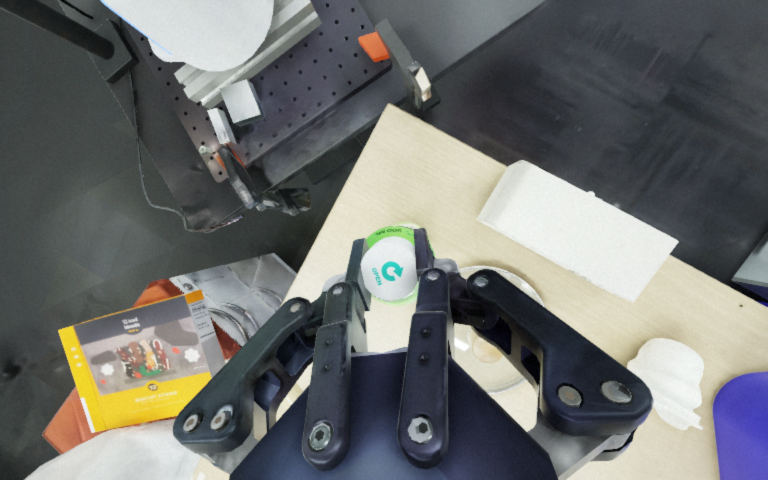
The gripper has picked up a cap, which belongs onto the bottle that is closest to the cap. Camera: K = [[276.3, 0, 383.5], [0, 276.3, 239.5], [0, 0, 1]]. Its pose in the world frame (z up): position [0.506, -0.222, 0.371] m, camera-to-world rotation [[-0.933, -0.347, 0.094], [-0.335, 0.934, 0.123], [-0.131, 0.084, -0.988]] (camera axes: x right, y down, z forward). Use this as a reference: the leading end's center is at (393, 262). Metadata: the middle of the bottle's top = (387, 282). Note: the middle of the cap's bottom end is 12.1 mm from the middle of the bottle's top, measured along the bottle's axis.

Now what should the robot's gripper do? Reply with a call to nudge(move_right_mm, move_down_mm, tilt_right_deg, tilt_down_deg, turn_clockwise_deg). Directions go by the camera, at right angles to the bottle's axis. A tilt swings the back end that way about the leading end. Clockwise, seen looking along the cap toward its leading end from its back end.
nudge(-5.1, 14.5, 1, -3, 0)

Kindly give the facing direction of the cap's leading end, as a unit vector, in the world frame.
[0.00, -0.06, -1.00]

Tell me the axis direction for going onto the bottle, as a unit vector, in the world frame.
[0.00, 0.00, -1.00]

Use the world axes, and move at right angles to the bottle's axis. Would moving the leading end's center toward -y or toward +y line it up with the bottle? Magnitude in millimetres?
+y, 15.4 mm

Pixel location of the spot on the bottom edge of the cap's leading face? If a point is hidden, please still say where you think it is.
(394, 288)

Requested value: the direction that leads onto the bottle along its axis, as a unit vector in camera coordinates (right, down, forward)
[0.13, -0.08, 0.99]

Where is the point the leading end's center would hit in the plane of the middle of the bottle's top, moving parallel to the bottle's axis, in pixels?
(395, 259)

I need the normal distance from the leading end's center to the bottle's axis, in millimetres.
15.4 mm
